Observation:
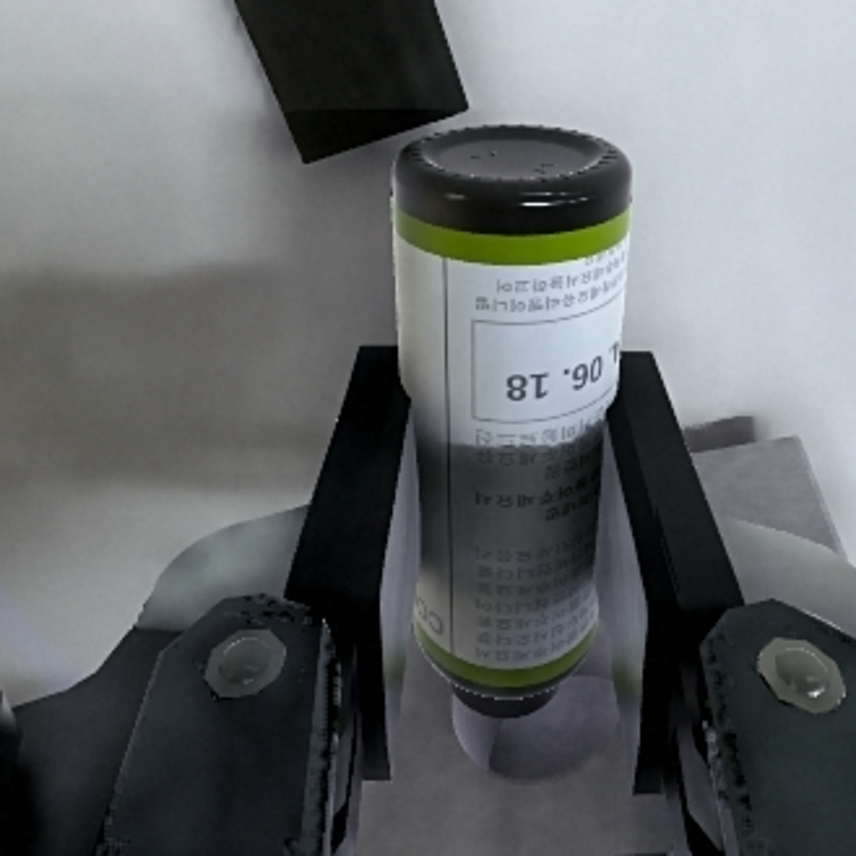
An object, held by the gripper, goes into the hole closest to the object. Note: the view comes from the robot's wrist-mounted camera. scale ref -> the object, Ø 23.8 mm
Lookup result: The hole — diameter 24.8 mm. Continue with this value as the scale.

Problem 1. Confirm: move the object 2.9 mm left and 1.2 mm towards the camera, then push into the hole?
Not yet. That move goes the wrong way. Tilt the object's tail end 18 degrees left and 7 degrees away from the camera, pivoting on its leading end. Move the object 2.9 mm right and 1.2 mm towards the camera. Then guide it straight in.
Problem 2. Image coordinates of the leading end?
[503, 660]
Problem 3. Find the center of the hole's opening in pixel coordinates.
[538, 683]
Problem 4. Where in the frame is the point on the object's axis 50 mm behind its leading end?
[508, 328]
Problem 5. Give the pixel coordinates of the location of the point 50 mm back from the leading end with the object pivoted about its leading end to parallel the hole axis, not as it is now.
[360, 347]
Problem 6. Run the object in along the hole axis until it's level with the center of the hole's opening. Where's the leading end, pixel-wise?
[515, 687]
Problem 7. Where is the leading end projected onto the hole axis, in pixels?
[526, 656]
